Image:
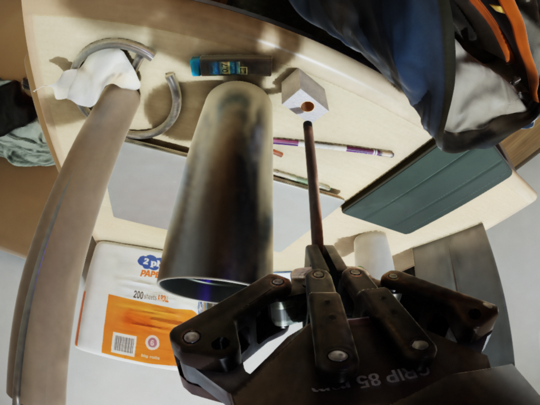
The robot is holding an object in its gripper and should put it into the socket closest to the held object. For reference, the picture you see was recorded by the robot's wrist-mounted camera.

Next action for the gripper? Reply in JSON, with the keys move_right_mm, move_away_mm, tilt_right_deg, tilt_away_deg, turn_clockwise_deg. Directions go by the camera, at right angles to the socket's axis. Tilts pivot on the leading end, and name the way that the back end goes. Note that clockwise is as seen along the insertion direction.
{"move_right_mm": 1.7, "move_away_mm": -3.7, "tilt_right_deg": 0, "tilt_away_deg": -3, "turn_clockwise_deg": 0}
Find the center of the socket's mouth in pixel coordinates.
(307, 106)
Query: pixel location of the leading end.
(307, 123)
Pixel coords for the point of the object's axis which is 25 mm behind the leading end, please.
(309, 145)
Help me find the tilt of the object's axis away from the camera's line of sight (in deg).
45°
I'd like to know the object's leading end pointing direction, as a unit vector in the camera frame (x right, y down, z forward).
[0.01, -0.88, 0.47]
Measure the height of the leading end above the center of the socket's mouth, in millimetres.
18.1 mm
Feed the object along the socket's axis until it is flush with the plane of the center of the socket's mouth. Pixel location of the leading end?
(306, 110)
